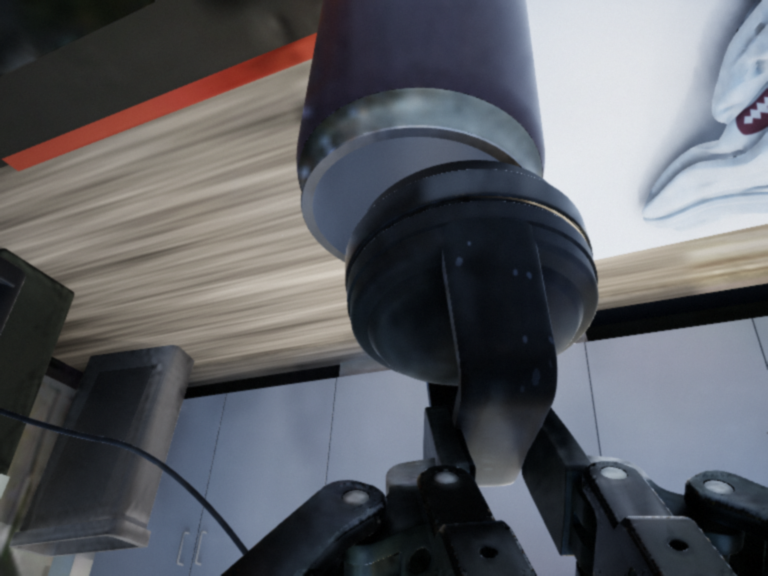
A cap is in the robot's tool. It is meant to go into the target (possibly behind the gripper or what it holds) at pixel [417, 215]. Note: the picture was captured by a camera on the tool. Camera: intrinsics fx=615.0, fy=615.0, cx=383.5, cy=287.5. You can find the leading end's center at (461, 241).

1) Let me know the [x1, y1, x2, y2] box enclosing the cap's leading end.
[357, 160, 567, 303]
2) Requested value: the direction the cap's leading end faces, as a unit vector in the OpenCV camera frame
[-0.03, -0.79, 0.62]
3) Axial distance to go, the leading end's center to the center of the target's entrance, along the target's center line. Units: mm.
6 mm
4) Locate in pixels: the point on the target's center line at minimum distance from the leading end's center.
(417, 229)
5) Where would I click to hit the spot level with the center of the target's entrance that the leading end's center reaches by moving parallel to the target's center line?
(461, 227)
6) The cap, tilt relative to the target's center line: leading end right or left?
Left
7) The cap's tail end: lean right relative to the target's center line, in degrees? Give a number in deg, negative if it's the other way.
5.1
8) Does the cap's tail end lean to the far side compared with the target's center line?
No
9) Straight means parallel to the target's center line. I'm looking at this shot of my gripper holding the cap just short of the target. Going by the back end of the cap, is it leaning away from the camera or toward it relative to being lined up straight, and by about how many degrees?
Toward the camera, 4.9°
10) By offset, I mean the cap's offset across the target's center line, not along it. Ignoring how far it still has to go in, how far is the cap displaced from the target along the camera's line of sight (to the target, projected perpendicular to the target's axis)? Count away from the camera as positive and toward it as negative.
+6 mm
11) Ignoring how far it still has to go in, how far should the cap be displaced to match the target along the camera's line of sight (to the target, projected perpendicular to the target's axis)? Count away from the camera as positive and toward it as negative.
-6 mm
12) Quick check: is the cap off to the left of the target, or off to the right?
It's off to the right.
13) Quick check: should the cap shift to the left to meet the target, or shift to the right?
It should shift to the left.
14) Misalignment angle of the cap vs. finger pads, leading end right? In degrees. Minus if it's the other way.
0.5
